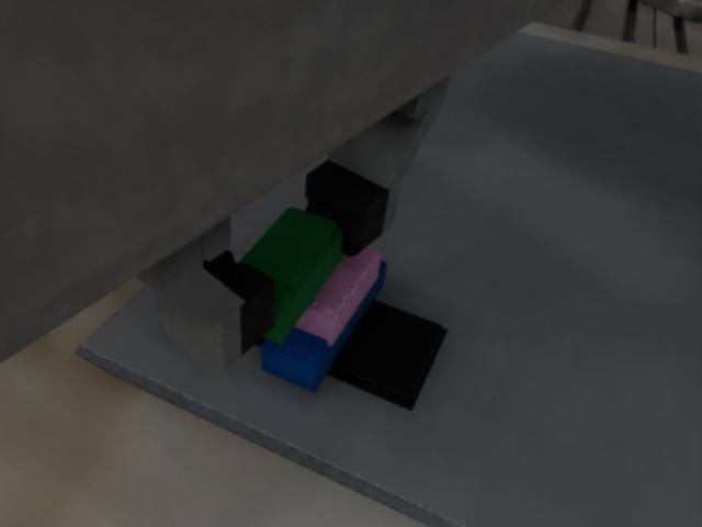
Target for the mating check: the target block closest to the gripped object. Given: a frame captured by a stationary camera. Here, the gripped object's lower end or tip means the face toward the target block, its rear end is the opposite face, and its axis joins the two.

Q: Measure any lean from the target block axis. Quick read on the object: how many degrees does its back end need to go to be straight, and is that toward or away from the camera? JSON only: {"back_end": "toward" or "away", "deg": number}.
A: {"back_end": "away", "deg": 3}
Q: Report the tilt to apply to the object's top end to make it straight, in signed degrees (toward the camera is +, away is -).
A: -3°
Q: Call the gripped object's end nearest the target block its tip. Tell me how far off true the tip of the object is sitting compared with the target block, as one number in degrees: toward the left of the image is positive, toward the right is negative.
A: -2°
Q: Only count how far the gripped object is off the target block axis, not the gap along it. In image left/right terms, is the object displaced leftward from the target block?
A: Yes
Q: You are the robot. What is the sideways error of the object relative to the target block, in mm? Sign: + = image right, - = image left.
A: -12 mm
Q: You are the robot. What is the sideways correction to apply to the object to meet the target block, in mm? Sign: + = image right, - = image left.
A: +12 mm
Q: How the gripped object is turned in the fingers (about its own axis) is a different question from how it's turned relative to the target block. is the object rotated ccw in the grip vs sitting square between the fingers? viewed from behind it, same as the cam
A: yes
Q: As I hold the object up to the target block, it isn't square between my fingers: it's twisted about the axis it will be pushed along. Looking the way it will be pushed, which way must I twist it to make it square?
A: Clockwise
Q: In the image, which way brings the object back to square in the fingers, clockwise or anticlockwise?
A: clockwise
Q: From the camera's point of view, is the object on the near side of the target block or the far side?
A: The near side.
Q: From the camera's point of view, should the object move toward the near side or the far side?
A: Toward the far side.
